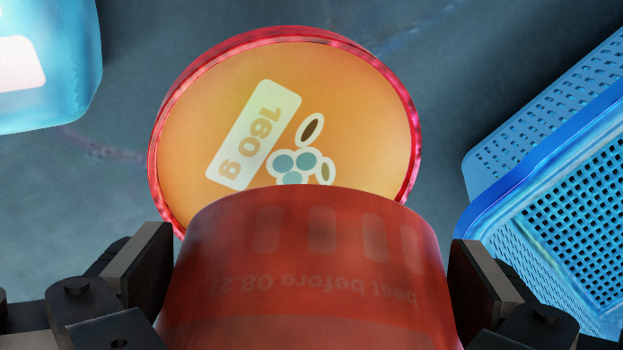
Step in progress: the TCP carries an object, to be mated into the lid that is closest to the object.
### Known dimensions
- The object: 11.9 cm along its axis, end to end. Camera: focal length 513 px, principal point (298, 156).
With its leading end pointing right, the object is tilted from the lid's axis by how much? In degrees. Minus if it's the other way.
17
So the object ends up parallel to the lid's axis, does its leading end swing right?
no
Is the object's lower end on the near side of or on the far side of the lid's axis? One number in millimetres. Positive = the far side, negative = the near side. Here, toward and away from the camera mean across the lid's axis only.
1
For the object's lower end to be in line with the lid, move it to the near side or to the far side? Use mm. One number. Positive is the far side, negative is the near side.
-1
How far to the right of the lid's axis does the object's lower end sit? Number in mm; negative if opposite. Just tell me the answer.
-1
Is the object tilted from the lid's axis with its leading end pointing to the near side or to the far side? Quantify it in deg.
23° to the near side
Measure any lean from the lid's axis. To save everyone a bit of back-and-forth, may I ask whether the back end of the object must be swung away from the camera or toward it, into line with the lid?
Toward
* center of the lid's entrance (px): (290, 170)
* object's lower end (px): (310, 246)
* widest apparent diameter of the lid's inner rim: 263 px
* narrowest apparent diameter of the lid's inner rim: 220 px
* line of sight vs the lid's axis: 33°
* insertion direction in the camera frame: [-0.17, -0.49, 0.85]
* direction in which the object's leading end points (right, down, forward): [0.05, -0.82, 0.57]
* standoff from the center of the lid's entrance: 48 mm
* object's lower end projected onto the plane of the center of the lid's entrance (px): (289, 171)
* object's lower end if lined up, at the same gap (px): (312, 244)
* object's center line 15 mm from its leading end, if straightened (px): (319, 276)
